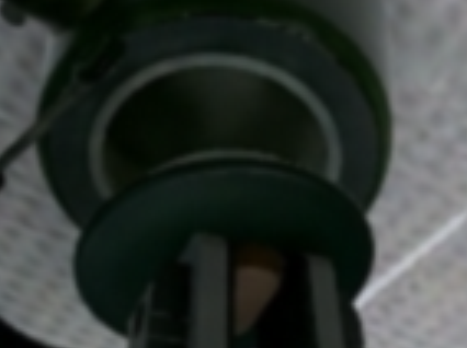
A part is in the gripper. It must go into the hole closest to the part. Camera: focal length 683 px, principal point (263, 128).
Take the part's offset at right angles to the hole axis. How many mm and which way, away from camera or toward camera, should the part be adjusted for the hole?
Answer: 3.9 mm toward the camera.

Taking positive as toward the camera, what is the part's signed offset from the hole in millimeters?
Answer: -3.9 mm

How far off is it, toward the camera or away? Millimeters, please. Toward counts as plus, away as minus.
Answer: -3.9 mm

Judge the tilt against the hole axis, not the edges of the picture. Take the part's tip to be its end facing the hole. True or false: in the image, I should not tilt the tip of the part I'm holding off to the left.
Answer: True

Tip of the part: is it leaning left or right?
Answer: Left.

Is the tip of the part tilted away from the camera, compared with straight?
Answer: No

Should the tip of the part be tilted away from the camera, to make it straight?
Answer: Yes

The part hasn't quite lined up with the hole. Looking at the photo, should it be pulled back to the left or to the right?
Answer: It should be pulled back to the left.

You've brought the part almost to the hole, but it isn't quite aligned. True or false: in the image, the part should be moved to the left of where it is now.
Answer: True

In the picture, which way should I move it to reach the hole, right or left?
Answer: left
